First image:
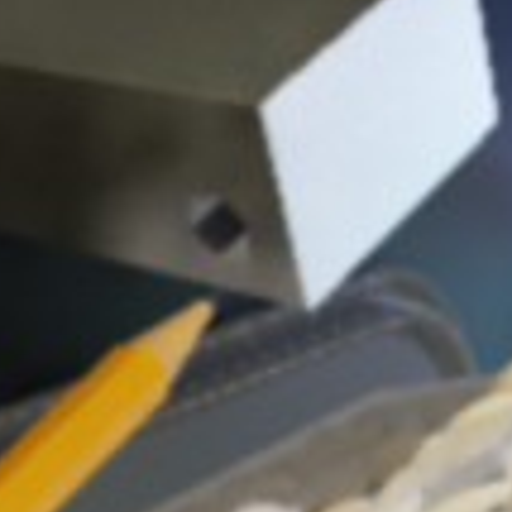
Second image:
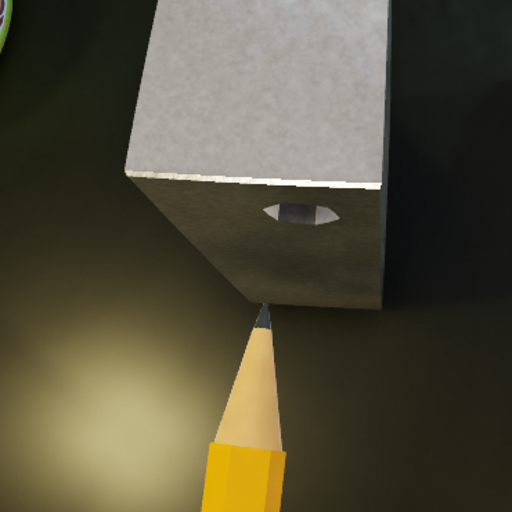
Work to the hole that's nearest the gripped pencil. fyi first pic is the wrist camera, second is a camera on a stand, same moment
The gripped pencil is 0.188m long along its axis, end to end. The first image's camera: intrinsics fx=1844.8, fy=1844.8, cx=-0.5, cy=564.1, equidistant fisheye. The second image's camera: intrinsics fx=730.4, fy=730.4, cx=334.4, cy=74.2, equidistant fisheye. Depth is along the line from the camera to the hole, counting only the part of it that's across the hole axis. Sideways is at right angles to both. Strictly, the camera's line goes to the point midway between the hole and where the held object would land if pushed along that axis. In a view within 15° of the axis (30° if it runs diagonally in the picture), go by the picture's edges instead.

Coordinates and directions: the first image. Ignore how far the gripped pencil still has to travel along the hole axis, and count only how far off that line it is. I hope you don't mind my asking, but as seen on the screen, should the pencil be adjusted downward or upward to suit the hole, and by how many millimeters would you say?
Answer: Upward, 6.0 mm

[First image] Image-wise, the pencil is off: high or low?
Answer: Low

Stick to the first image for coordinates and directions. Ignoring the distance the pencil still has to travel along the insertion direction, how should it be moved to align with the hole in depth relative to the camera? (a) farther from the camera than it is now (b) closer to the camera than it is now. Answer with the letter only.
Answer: a

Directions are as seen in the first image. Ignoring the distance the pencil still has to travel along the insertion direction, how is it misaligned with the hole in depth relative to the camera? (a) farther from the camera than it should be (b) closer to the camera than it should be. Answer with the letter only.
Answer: b

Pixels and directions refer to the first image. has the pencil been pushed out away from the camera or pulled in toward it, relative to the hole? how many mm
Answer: pulled in toward the camera, 9.1 mm

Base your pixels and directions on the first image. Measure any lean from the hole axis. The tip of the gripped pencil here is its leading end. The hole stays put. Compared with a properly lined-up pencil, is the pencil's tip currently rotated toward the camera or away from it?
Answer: The tip is rotated 3° away from the camera.
